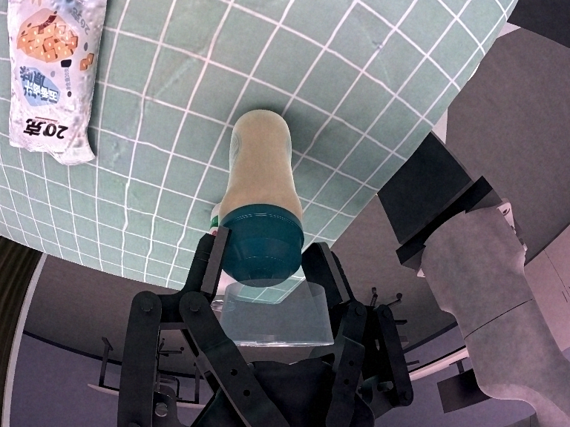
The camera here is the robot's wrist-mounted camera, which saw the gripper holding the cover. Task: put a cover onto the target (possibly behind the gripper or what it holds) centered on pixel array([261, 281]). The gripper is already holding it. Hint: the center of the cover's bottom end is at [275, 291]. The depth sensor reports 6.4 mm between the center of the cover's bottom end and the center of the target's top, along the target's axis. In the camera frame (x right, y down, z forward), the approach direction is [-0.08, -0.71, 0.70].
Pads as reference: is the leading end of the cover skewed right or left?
right
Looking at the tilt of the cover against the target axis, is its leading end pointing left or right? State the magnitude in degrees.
4° right
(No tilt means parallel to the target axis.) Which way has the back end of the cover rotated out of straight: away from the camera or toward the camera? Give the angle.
Away from the camera, 15°
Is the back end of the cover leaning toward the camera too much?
No
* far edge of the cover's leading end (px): [275, 301]
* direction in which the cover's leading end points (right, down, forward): [-0.01, -0.87, 0.49]
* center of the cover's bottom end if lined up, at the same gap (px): [261, 292]
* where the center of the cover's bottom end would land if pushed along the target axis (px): [274, 280]
